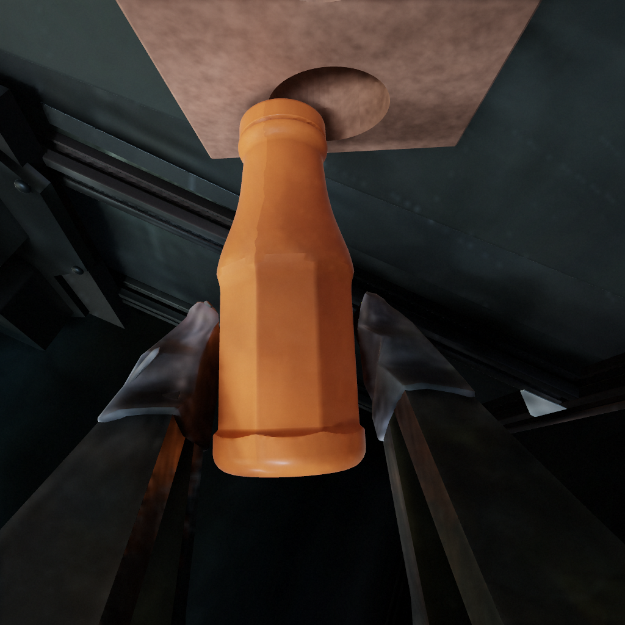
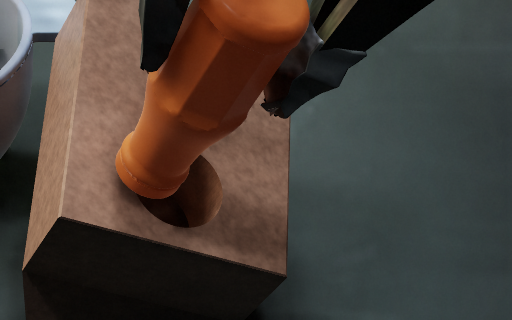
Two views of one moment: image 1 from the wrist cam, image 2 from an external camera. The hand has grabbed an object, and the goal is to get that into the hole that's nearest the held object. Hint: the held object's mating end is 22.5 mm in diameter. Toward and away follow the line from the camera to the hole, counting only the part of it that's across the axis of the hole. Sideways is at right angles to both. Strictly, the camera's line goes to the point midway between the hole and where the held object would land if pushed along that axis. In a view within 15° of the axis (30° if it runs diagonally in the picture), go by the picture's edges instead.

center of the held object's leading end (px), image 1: [282, 127]
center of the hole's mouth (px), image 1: [328, 109]
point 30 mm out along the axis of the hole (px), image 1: [333, 233]
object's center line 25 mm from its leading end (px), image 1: [285, 225]
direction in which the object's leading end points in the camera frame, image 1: [-0.04, -0.97, 0.24]
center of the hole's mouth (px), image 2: [178, 184]
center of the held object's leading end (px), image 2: [147, 171]
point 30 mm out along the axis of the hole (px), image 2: [219, 131]
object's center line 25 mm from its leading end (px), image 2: [181, 118]
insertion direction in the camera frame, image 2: [-0.42, 0.50, 0.76]
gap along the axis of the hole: 3 mm
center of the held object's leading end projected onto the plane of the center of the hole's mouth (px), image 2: [142, 177]
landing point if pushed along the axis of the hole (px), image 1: [282, 114]
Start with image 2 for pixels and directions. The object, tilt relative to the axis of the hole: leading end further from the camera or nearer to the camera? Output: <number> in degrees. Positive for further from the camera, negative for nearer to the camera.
-6.8
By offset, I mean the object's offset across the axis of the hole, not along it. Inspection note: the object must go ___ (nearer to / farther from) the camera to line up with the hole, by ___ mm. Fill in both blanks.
Farther from, 6 mm
